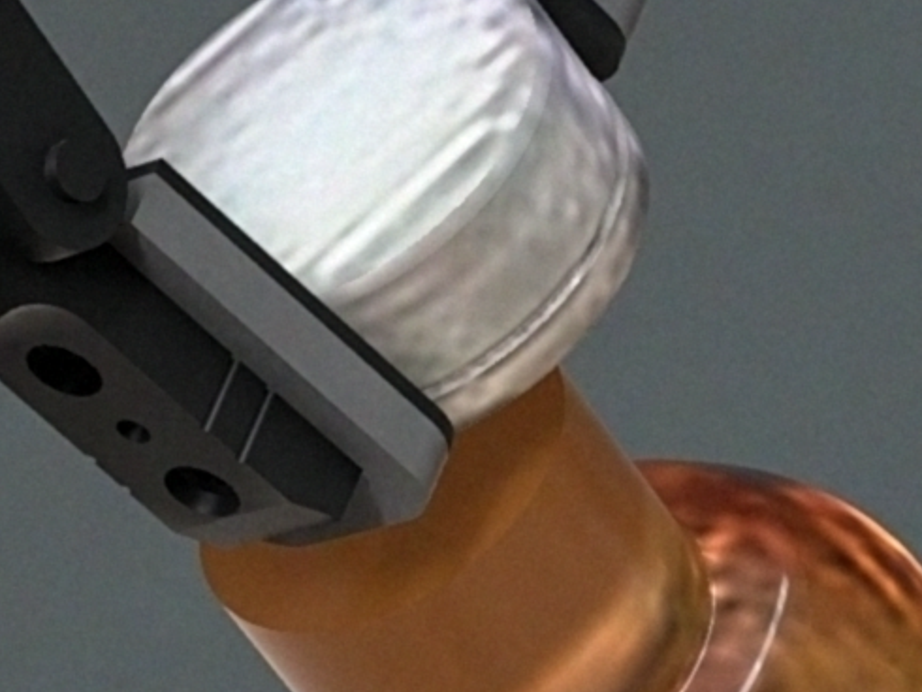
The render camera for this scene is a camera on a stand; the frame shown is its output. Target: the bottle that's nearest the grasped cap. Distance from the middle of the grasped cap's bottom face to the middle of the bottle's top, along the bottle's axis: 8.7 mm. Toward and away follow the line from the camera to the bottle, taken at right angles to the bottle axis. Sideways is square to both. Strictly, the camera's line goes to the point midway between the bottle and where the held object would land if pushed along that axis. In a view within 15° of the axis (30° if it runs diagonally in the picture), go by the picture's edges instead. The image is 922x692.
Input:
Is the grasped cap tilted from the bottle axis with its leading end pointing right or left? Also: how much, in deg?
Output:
0°
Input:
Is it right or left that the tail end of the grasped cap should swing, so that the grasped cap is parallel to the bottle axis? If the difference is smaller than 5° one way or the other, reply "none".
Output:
none
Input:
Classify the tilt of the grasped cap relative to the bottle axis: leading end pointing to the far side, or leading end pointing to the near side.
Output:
Far side
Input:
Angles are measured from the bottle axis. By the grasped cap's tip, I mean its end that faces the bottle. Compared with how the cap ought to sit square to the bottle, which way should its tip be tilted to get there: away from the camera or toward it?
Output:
Toward it
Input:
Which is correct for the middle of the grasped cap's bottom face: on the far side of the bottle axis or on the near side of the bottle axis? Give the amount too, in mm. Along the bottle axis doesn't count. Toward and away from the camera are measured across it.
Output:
7 mm to the far side
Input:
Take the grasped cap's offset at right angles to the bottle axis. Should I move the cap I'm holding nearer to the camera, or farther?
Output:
I should move it nearer.
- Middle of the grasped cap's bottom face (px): [427, 269]
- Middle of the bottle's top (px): [380, 470]
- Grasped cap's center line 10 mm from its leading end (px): [371, 190]
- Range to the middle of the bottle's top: 63.3 cm
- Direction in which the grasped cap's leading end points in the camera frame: [0.46, 0.63, 0.62]
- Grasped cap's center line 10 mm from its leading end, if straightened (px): [369, 189]
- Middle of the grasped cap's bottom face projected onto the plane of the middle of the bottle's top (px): [476, 337]
